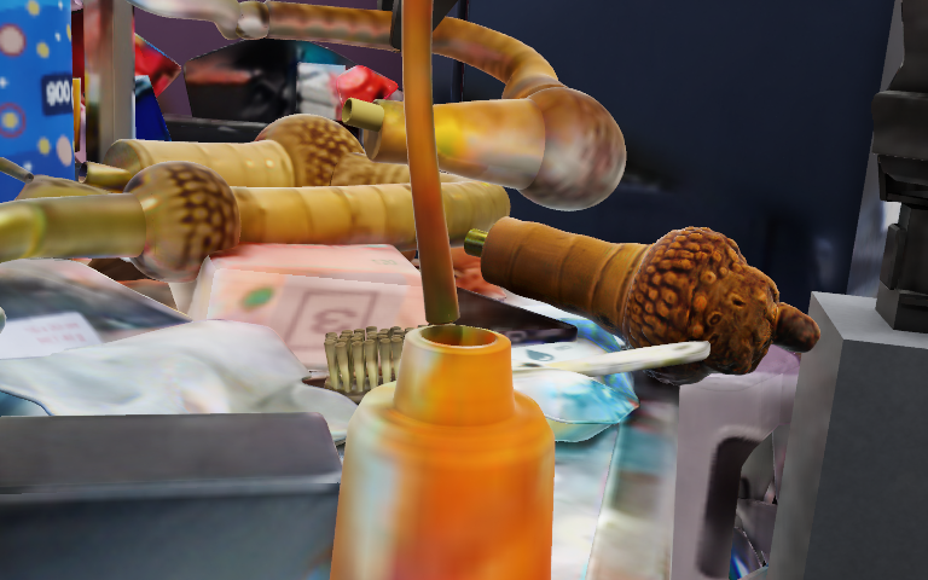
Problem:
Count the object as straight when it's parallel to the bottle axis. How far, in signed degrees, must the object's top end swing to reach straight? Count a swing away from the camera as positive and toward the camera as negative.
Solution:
-4°

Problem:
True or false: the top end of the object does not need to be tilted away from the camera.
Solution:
True

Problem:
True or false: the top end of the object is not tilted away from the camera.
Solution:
False

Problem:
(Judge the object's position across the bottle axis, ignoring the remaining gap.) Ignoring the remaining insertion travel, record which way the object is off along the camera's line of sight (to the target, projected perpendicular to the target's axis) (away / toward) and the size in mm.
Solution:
Away, 4.2 mm

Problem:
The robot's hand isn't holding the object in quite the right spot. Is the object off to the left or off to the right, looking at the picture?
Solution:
It's off to the left.

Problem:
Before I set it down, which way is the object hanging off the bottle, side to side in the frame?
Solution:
Left

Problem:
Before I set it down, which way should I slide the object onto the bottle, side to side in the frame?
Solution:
Right

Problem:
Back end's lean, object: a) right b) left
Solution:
b

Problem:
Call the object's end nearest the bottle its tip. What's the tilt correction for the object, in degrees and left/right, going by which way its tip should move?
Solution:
7° left

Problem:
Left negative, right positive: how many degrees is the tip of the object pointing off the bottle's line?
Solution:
7°
